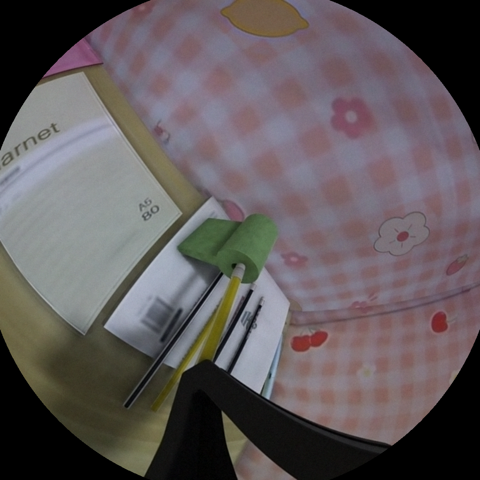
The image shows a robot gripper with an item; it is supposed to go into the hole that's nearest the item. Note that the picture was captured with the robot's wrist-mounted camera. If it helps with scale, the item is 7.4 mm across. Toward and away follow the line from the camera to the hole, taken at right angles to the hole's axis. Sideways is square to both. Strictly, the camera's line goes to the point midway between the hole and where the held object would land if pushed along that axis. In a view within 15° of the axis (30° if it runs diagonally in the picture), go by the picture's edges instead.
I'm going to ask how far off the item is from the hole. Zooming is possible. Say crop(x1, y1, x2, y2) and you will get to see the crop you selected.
crop(180, 220, 280, 320)
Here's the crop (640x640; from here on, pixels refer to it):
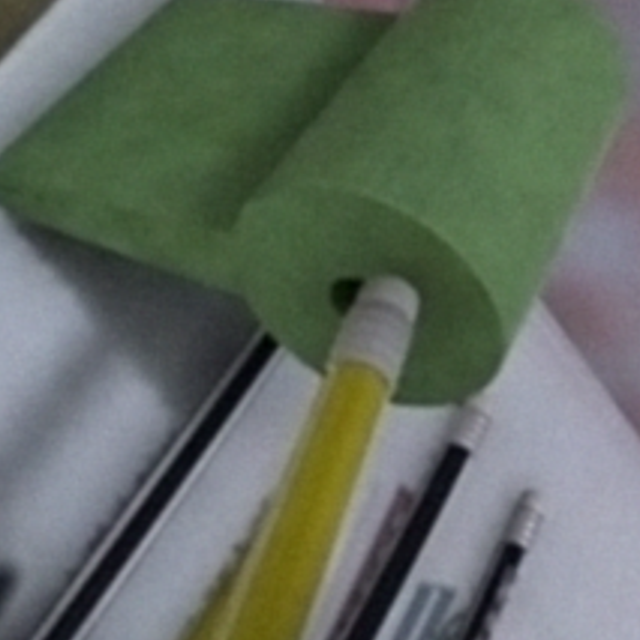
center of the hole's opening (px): [362, 305]
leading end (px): [390, 295]
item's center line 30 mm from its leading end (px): [315, 494]
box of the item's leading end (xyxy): [362, 272, 419, 317]
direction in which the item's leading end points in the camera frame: [0.23, -0.50, 0.83]
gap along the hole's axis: 1.2 mm
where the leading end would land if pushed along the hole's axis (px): [395, 288]
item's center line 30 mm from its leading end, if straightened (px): [261, 500]

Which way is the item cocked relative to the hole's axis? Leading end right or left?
left

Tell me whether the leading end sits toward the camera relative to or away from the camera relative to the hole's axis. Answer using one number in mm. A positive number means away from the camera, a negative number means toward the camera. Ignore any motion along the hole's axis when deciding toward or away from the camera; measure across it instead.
-5.8

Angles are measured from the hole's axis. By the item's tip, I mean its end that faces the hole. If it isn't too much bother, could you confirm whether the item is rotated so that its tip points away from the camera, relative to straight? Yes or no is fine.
Yes

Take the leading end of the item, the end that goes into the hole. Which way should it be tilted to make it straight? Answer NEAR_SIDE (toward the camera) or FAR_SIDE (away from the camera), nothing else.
NEAR_SIDE

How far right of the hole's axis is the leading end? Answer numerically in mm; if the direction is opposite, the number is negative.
+2.1

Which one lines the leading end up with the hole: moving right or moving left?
left
